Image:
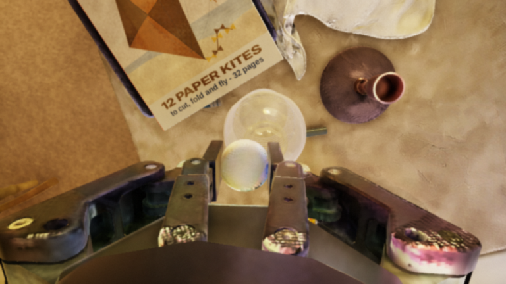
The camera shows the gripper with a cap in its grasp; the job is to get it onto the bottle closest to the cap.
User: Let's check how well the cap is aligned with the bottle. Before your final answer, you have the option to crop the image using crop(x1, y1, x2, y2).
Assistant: crop(170, 100, 300, 230)
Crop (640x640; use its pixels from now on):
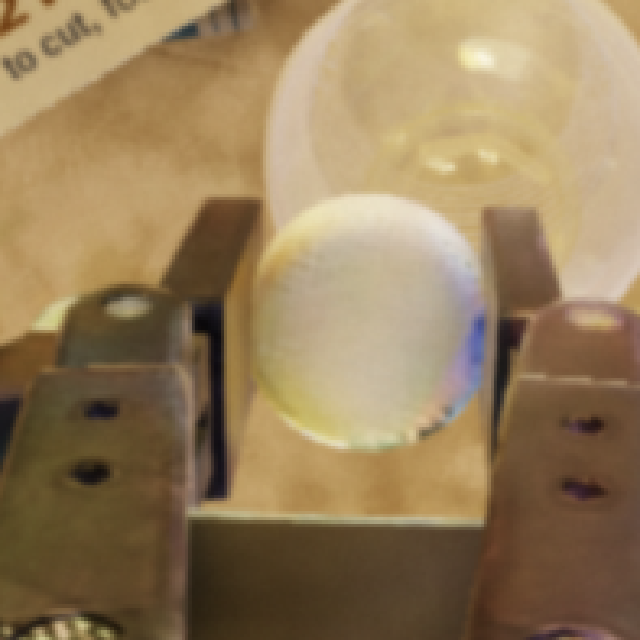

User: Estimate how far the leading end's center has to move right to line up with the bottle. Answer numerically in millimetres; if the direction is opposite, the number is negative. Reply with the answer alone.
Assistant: 12

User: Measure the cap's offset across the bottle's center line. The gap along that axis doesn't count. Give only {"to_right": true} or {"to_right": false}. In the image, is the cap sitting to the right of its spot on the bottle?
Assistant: {"to_right": false}

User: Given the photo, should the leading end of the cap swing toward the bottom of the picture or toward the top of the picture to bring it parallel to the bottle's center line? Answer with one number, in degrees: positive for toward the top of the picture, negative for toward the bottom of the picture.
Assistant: -0.6

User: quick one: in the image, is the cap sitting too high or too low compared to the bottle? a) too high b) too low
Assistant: b

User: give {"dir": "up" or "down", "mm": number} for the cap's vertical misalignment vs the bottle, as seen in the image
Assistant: {"dir": "down", "mm": 7}

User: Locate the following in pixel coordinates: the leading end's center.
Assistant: (370, 310)

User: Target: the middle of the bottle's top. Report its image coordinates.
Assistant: (471, 230)

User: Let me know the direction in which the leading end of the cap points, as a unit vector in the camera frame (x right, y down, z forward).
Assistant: [0.00, -0.23, 0.97]

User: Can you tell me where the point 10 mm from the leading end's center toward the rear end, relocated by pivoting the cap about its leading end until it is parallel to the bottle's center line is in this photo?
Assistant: (365, 335)

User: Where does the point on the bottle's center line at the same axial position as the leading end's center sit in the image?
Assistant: (473, 251)

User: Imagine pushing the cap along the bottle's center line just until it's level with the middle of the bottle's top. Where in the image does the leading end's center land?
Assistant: (374, 286)

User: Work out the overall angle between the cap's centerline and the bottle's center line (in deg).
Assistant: 1.8
